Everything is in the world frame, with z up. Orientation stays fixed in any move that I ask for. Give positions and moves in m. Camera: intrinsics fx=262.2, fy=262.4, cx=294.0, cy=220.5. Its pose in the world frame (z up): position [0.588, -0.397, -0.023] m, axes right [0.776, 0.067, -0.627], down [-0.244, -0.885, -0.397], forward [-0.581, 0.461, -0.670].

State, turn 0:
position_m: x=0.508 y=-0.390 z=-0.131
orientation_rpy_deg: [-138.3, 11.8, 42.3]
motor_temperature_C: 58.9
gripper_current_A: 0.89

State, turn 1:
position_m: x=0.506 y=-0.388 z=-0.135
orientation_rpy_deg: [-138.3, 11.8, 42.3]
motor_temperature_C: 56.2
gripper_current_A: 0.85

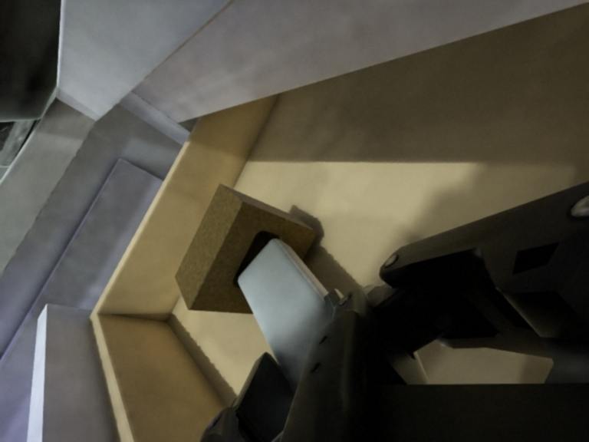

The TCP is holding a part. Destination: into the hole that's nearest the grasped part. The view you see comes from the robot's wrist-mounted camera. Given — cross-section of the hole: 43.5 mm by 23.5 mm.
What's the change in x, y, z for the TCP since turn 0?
x=-0.002 y=0.002 z=-0.004
